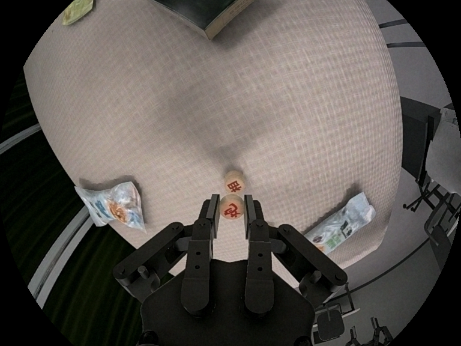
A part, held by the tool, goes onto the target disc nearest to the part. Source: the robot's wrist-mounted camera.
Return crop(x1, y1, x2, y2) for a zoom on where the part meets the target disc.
crop(180, 150, 280, 250)
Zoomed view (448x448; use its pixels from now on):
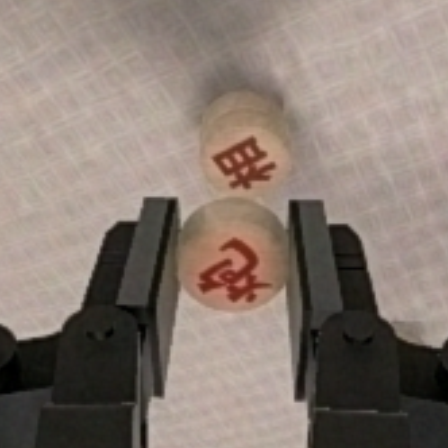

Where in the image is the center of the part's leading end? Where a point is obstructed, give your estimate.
(233, 241)

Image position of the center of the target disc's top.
(245, 166)

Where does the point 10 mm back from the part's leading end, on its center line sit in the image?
(232, 268)

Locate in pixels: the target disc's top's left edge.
(200, 163)

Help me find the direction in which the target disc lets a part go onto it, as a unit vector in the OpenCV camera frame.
[0.05, -0.50, 0.86]

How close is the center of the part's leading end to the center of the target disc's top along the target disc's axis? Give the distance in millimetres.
35.6 mm

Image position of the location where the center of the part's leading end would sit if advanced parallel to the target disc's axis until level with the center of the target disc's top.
(240, 150)

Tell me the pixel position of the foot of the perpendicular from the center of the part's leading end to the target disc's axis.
(240, 259)

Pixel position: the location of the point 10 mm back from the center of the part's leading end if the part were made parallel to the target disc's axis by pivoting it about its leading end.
(231, 273)

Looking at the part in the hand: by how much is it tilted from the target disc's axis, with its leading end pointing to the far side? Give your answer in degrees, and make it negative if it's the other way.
7

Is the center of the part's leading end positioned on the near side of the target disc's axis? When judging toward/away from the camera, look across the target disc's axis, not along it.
yes

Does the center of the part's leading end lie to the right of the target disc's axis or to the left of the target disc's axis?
left
